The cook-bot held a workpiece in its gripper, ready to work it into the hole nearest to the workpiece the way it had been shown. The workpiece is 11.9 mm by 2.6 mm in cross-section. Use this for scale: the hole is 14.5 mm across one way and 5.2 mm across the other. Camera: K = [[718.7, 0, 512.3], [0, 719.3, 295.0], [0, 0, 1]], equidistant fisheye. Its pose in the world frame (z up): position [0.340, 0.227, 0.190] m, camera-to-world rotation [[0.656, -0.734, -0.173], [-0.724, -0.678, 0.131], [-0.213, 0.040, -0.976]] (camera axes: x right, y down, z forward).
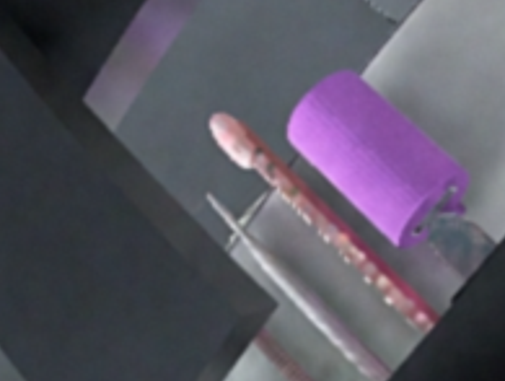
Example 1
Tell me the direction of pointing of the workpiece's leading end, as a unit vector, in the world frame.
[0.00, 1.00, -0.01]
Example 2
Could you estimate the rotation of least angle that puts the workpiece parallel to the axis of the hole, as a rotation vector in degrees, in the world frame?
[0, 0, 0]
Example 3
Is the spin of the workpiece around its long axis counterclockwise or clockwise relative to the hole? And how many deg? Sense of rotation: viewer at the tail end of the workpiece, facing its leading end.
Clockwise, 9°
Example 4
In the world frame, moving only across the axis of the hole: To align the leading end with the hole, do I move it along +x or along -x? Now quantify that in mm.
+x, 0.7 mm
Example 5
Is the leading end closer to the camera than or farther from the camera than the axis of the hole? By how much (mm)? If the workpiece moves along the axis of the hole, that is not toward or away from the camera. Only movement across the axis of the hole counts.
Unclear from this view: probably between 13.0 mm closer and 3.0 mm closer. A closer look or another angle would help.
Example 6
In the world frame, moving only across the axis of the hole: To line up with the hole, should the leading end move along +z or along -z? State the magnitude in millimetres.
-z, 5.3 mm
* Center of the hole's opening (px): (434, 211)
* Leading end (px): (432, 218)
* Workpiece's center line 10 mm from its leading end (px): (462, 246)
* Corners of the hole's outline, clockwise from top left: (450, 187), (456, 189), (419, 233), (412, 233)
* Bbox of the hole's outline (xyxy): [412, 187, 456, 233]
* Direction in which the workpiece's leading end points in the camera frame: [-0.72, -0.68, 0.14]
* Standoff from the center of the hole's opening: 2.5 mm
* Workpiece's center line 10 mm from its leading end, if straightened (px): (462, 246)
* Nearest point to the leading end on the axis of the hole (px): (441, 217)
